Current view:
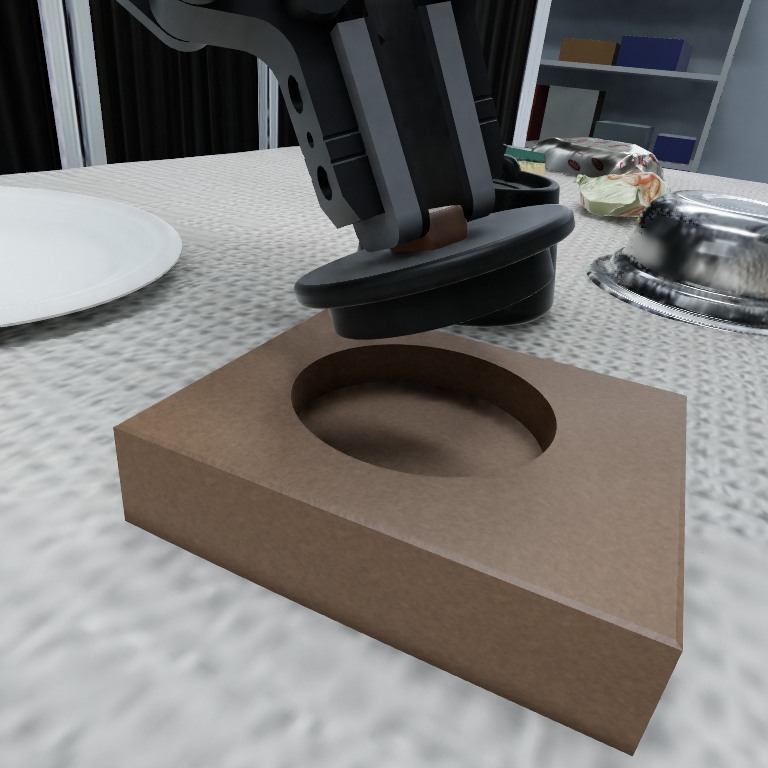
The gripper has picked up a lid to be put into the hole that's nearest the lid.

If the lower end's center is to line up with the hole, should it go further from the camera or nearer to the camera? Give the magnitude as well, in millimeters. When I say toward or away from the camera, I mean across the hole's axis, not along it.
3 mm nearer
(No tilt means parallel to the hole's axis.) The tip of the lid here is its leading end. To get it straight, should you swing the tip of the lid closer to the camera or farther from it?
farther
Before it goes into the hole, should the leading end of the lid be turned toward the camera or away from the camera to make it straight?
away
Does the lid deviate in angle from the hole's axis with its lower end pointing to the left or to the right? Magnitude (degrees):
22° right
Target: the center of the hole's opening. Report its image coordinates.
(423, 398)
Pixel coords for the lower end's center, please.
(441, 300)
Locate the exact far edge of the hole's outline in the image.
(431, 346)
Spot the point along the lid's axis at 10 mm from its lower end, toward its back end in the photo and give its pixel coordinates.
(430, 255)
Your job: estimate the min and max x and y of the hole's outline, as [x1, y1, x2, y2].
[290, 344, 555, 477]
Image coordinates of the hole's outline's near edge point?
(412, 474)
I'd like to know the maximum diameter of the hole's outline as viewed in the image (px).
268
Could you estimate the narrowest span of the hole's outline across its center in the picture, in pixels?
128
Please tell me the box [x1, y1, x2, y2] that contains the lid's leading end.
[336, 266, 554, 340]
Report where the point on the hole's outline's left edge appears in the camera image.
(295, 379)
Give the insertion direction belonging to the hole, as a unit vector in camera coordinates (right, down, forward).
[-0.10, 0.88, 0.46]
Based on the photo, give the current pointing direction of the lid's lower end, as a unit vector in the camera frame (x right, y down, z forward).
[0.27, 0.91, 0.31]
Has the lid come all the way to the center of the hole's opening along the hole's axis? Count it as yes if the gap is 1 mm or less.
No
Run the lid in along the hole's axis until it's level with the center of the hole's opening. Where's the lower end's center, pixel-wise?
(427, 393)
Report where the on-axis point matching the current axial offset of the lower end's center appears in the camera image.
(437, 303)
